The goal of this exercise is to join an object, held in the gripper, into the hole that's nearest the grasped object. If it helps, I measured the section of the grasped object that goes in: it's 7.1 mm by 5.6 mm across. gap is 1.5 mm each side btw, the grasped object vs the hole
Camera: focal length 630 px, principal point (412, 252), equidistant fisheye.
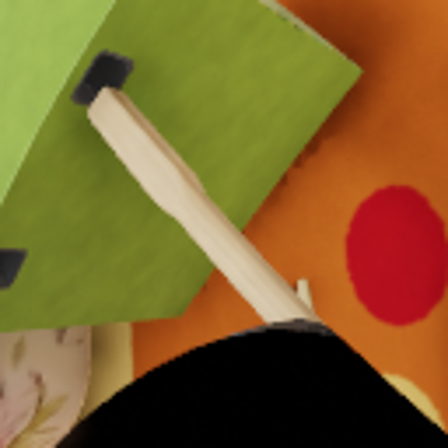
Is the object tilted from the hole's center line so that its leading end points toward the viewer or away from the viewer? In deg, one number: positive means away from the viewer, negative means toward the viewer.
0
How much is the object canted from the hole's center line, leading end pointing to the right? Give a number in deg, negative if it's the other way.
0
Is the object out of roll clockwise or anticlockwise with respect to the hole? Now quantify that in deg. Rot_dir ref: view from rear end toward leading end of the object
Hard to tell from this view: probably between 17° clockwise and 14° anticlockwise. A closer look or another angle would help.
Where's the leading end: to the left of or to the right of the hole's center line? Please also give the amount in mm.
2.4 mm left
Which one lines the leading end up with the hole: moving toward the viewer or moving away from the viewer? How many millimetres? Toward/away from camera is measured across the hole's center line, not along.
1.8 mm toward
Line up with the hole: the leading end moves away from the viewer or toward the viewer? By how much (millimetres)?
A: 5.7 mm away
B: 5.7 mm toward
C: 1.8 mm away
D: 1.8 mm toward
D
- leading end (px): (103, 101)
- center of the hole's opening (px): (103, 80)
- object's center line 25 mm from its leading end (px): (171, 183)
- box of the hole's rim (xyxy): [72, 52, 133, 107]
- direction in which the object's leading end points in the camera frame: [-0.70, -0.66, 0.26]
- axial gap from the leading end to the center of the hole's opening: 2.4 mm
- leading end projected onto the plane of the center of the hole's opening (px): (97, 94)
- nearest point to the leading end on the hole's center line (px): (108, 87)
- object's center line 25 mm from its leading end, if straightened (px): (170, 183)
